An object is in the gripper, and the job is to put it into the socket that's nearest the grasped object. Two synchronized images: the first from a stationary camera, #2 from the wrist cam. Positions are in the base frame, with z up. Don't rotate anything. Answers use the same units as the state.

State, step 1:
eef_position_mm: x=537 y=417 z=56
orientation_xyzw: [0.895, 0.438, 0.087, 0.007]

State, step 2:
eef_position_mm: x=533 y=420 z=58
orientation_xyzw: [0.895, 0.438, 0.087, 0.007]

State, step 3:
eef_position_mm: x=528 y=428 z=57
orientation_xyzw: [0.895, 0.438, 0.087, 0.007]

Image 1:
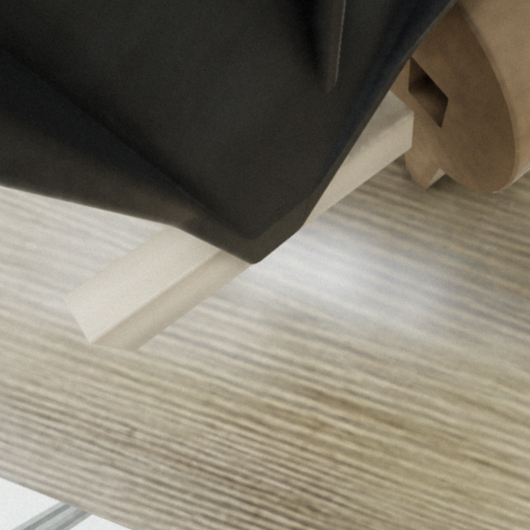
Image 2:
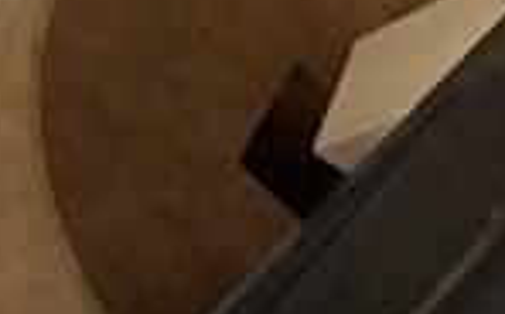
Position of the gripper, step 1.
x=537 y=417 z=56

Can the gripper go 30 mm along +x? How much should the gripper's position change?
x=30 y=0 z=0
